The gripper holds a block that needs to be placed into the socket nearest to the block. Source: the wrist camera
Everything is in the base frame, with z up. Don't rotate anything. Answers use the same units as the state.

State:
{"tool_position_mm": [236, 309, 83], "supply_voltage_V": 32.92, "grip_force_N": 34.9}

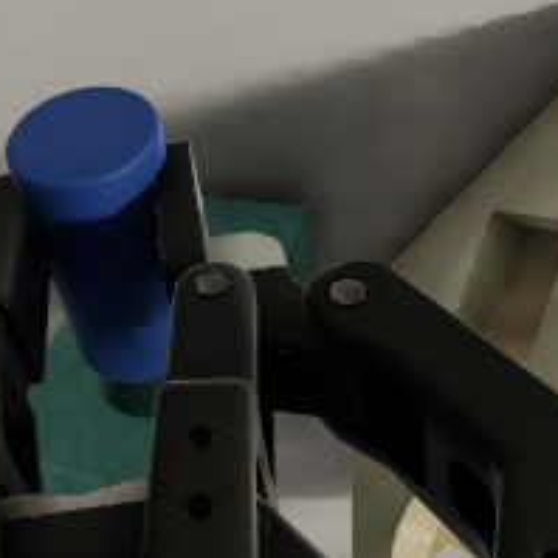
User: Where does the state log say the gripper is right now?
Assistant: [236, 309, 83]
